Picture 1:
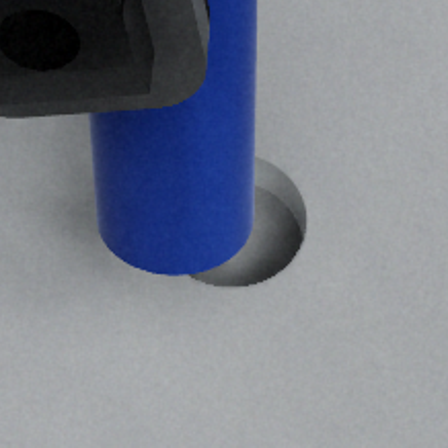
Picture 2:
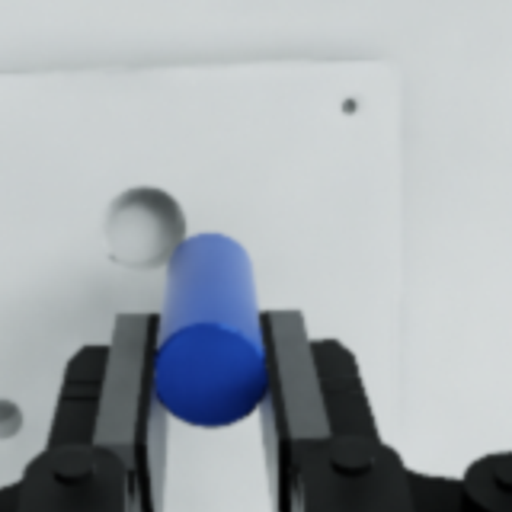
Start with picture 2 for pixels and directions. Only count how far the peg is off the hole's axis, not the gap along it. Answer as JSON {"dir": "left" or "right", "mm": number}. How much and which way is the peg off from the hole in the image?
{"dir": "right", "mm": 9.1}

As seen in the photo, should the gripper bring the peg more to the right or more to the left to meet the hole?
It should bring it more to the left.

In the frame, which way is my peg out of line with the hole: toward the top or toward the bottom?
bottom

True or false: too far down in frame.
True

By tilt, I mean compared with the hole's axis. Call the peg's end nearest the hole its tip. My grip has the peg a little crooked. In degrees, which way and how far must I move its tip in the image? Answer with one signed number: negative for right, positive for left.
15.3°

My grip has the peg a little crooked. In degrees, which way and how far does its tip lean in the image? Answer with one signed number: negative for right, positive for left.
-15.3°

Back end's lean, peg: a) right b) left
b
